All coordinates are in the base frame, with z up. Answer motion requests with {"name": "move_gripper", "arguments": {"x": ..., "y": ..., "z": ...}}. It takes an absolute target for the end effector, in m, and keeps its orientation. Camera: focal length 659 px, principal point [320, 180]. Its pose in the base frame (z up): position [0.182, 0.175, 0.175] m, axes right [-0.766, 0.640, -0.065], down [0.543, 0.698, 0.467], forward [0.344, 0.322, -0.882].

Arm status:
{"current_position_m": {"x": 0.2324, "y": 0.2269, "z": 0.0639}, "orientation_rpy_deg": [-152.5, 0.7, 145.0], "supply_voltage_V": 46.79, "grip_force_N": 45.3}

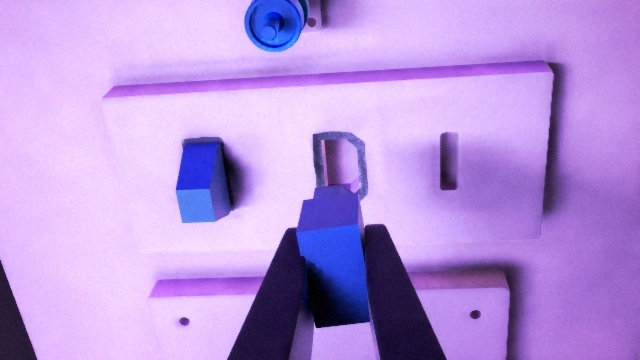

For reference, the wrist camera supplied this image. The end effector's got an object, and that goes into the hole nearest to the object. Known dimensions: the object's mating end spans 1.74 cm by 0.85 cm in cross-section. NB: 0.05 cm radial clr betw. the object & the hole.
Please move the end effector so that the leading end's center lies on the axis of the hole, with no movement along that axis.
{"name": "move_gripper", "arguments": {"x": 0.2363, "y": 0.2299, "z": 0.0639}}
